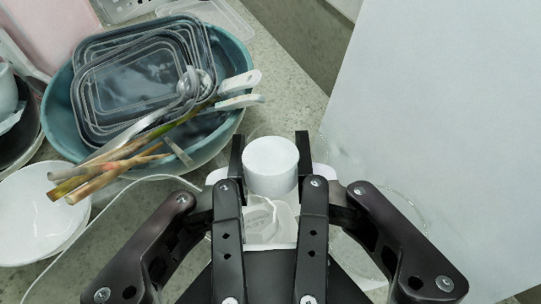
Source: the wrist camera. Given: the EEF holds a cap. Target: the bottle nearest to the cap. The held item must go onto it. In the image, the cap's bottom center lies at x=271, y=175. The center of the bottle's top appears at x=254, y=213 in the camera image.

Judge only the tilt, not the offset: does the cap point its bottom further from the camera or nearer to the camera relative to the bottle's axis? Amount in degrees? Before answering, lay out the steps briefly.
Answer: If it were straight, the cap would be seen about 30° from end-on
It's seen about 42° from end-on
Its rear end leans 42 - 30 = 12° further from the camera, so its bottom points nearer to the camera
So: nearer, 12 degrees
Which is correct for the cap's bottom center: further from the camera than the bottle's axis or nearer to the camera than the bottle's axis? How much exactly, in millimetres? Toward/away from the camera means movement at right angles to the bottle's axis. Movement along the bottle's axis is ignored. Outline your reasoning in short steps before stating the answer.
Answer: Bottom at x=271, y=175, bottle at x=254, y=213
Gap along the axis ≈ 11.2 mm
Pushed straight on, it lands at x=272, y=185
Its miss has a component of 24.7 px further from the camera
Scale that way ≈ 1.6 px/mm
Offset = 24.7 / 1.6 = 15.4 mm
So: further, 15.4 mm
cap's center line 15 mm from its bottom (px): x=270, y=156
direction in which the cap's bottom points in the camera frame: [0.05, 0.72, 0.69]
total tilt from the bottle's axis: 12 degrees
